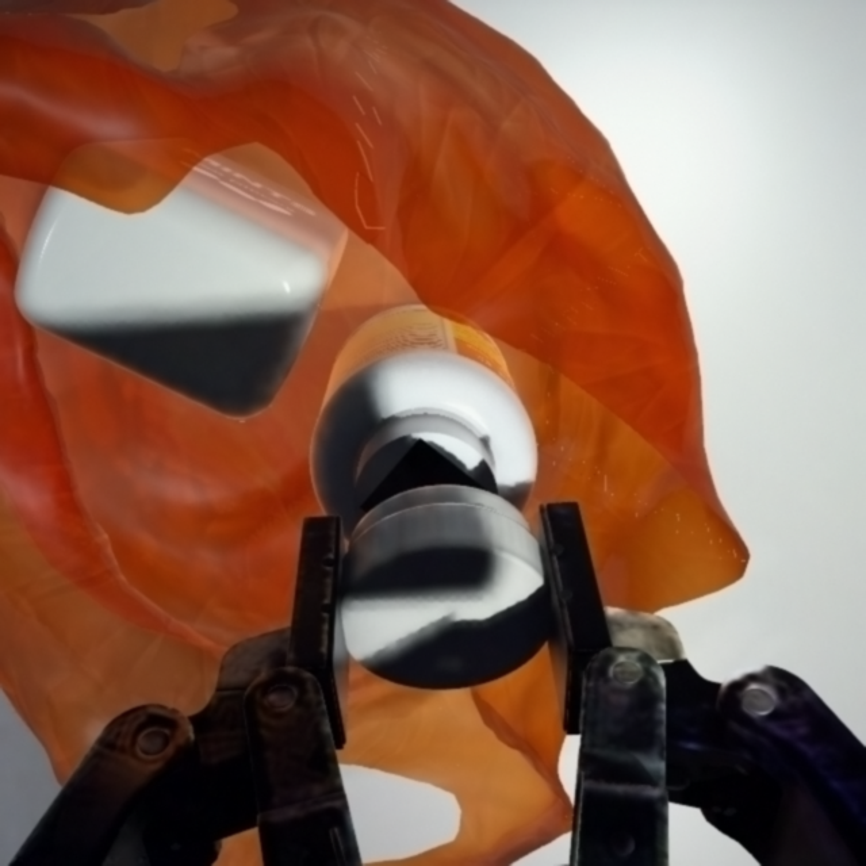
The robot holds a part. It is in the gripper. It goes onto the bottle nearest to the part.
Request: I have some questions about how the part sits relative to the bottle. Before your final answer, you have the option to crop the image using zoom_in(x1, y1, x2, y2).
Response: zoom_in(300, 390, 670, 760)
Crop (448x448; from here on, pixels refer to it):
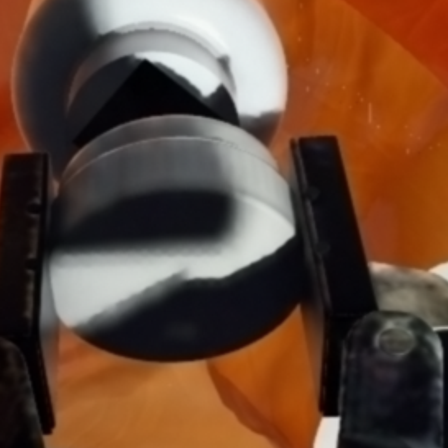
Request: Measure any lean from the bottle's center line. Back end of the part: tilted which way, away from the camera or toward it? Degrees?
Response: Away from the camera, 21°
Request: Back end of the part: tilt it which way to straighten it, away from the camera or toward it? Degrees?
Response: Toward the camera, 21°
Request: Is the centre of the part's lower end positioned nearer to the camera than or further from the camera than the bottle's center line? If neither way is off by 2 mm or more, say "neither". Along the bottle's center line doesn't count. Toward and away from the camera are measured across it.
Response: neither
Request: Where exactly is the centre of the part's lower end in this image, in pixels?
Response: (171, 200)
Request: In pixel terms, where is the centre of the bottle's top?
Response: (152, 134)
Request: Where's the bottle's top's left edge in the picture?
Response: (64, 141)
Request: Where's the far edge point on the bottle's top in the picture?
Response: (158, 215)
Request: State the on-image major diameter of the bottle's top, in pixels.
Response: 176 px
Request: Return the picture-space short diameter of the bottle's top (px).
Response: 163 px
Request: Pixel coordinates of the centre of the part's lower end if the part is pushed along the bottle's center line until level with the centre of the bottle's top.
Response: (165, 135)
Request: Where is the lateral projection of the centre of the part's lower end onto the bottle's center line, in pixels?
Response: (156, 200)
